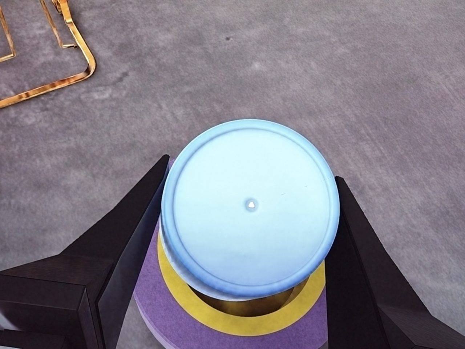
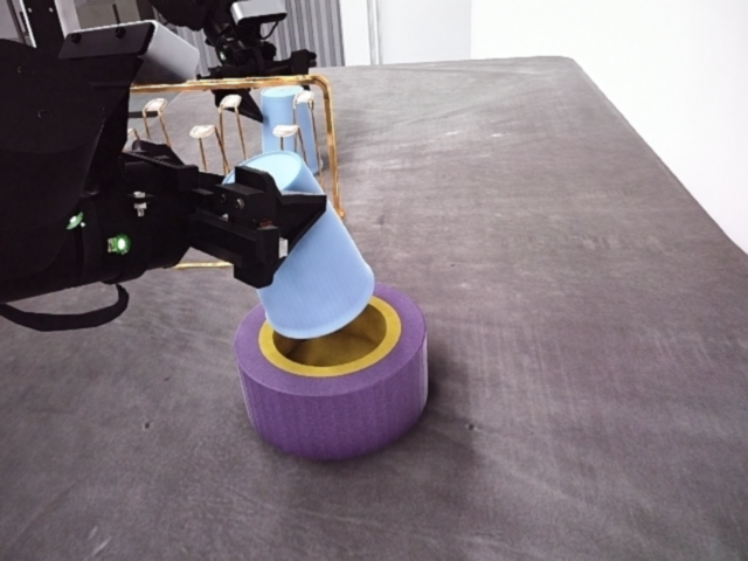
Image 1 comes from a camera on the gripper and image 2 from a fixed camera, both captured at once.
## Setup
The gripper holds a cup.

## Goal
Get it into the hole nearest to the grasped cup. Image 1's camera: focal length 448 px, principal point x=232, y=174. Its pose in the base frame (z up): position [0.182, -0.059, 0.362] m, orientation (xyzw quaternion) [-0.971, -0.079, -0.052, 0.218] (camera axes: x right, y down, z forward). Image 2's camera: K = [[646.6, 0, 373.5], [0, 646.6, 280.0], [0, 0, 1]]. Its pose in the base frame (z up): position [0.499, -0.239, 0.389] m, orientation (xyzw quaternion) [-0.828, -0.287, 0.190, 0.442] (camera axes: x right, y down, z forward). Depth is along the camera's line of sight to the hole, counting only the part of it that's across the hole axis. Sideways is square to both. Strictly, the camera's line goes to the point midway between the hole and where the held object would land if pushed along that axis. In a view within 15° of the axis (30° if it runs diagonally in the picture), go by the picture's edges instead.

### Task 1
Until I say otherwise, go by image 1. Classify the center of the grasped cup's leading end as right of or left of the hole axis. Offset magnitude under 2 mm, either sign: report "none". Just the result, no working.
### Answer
left
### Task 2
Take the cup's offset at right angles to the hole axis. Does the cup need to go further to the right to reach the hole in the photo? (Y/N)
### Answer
Y
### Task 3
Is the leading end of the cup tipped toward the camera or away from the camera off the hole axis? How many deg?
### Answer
16.7° away
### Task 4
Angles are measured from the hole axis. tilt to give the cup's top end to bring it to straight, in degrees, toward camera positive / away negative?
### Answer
-16.7°
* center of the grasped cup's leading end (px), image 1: x=236, y=222
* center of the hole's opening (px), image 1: x=246, y=243
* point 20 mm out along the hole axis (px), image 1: x=251, y=233
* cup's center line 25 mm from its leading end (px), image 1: x=238, y=219
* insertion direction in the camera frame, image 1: [-0.14, 0.42, 0.90]
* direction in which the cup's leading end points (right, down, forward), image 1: [-0.04, 0.16, 0.99]
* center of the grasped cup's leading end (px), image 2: x=319, y=294
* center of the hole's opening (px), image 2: x=329, y=329
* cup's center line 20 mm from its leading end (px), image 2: x=310, y=275
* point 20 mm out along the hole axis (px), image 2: x=327, y=307
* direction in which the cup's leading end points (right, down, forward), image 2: [0.28, 0.70, 0.66]
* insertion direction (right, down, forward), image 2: [0.06, 0.84, 0.54]
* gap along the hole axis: 25 mm
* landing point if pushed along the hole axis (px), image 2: x=323, y=322
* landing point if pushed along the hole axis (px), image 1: x=230, y=235
